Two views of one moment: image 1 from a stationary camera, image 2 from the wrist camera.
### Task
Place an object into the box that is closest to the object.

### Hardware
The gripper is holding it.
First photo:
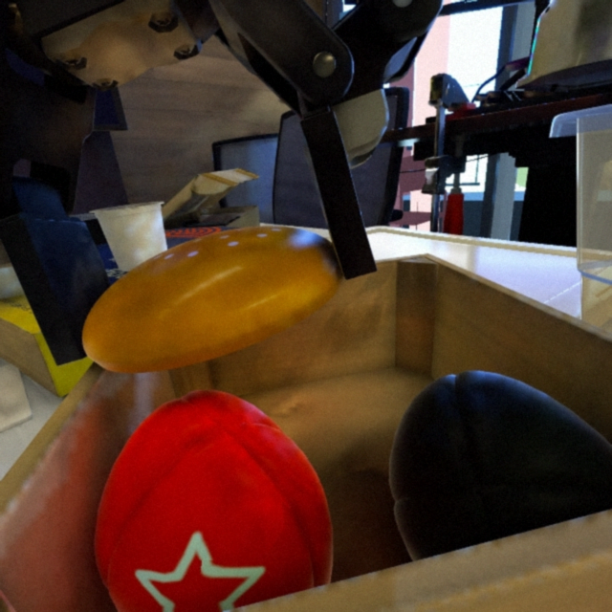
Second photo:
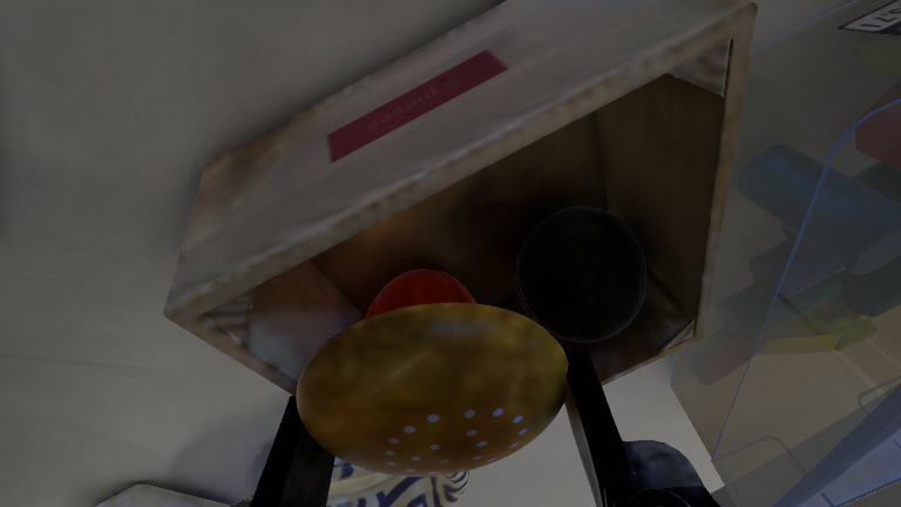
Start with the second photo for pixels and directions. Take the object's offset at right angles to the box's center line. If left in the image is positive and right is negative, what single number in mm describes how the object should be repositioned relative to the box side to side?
-29 mm

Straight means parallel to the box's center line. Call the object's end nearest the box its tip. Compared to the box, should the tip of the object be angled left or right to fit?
Left.
